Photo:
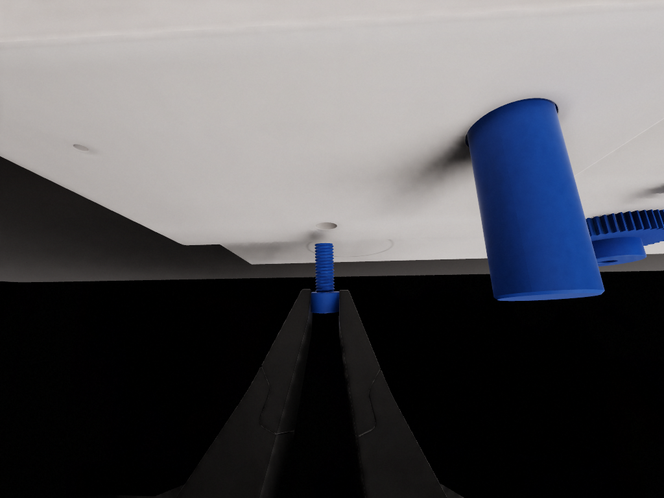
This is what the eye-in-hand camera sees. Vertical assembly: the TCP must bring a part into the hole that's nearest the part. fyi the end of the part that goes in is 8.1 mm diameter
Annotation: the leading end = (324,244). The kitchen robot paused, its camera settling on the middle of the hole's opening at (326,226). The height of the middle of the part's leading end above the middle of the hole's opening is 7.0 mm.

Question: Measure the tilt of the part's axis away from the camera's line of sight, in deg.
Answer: 83

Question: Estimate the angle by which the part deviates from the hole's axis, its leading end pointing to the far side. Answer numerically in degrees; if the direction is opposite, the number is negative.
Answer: -9

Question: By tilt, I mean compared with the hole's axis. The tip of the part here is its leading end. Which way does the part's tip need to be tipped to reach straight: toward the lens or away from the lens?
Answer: Away from the lens, by 9°.

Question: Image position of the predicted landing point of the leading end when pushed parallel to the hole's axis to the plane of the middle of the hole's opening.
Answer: (324,228)

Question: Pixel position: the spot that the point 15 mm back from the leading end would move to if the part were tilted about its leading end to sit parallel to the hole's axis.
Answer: (324,279)

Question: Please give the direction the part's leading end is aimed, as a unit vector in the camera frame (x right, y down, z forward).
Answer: [-0.02, -0.99, 0.10]

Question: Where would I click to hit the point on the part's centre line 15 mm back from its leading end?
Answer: (324,279)

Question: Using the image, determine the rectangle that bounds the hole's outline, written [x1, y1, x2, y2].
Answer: [315, 222, 336, 229]

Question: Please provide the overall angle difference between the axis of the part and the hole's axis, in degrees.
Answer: 9
